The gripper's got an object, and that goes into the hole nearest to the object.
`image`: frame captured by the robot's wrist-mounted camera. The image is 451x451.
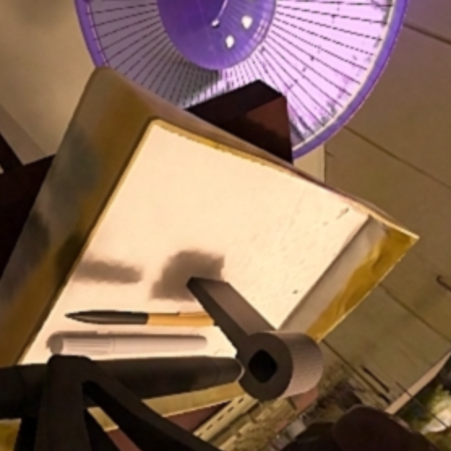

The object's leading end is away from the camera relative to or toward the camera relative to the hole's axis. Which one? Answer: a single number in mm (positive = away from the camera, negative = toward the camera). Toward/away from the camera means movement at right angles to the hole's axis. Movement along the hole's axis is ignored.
+6.1

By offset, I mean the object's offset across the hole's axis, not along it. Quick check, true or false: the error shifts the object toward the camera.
False

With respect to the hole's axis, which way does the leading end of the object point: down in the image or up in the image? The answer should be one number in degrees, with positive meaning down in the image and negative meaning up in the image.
+1

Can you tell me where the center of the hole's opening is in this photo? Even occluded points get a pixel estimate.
[262, 366]

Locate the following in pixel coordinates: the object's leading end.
[235, 369]

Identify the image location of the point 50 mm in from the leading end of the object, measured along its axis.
[170, 375]

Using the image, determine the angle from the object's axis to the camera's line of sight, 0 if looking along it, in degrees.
35°

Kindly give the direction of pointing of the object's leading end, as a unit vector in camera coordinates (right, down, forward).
[0.59, 0.09, 0.80]
